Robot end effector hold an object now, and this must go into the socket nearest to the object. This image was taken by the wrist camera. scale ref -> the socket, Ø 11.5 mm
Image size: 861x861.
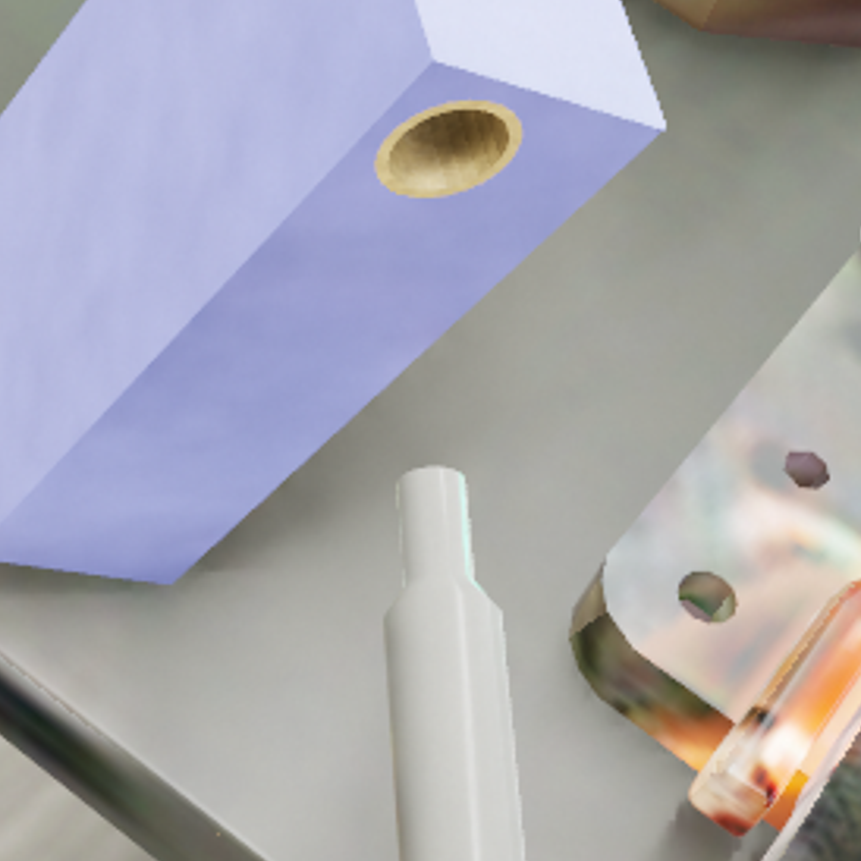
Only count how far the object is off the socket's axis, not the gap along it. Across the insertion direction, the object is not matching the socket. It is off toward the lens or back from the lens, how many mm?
Back from the lens, 1.1 mm.

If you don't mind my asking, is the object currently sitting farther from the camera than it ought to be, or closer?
farther

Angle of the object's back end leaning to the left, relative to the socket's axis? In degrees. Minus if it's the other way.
9.5

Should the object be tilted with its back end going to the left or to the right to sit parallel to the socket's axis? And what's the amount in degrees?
right, 9.5 degrees

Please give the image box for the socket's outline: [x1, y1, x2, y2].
[387, 108, 509, 189]

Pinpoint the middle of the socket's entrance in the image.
(448, 150)

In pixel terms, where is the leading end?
(430, 483)
